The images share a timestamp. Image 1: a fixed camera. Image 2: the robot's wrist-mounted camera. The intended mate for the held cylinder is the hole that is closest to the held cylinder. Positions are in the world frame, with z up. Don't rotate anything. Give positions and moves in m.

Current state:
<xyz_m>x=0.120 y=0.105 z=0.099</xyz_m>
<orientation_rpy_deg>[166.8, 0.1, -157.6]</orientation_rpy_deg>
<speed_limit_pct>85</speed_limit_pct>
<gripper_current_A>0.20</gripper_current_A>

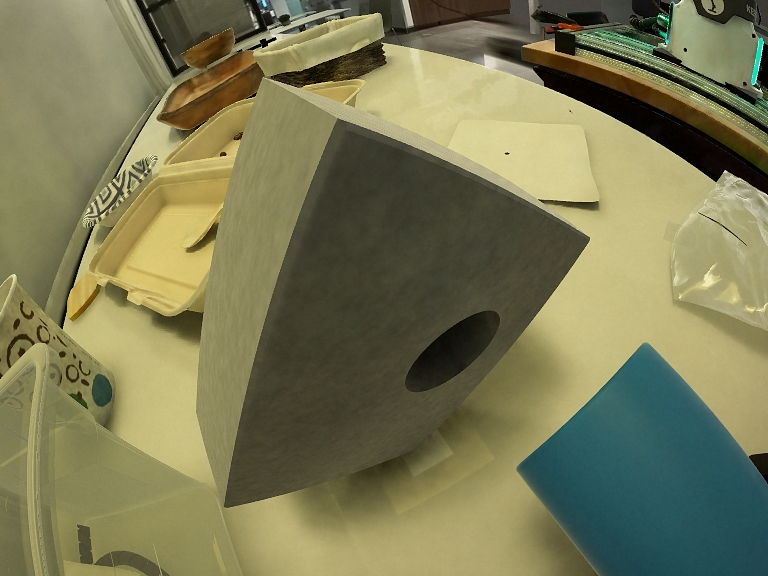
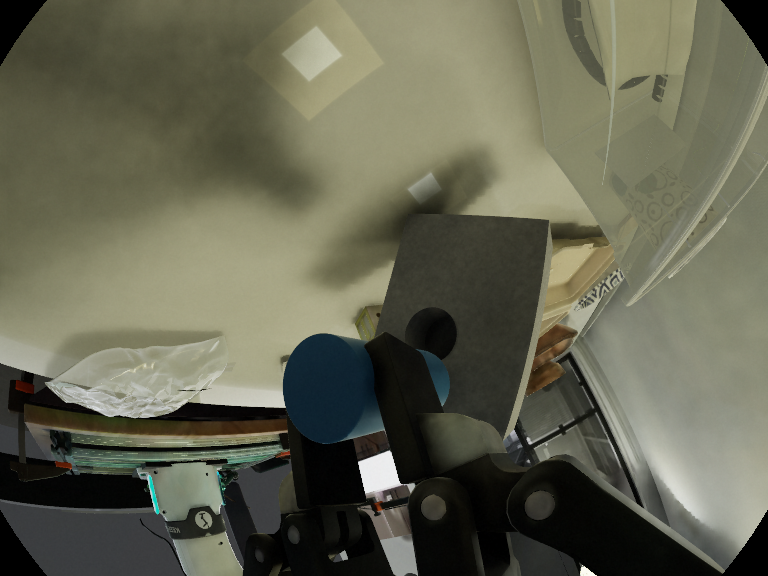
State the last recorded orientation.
[166.8, 0.1, -157.6]

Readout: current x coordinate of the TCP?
0.120 m

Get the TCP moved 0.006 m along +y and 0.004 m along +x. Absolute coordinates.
x=0.124 y=0.111 z=0.099
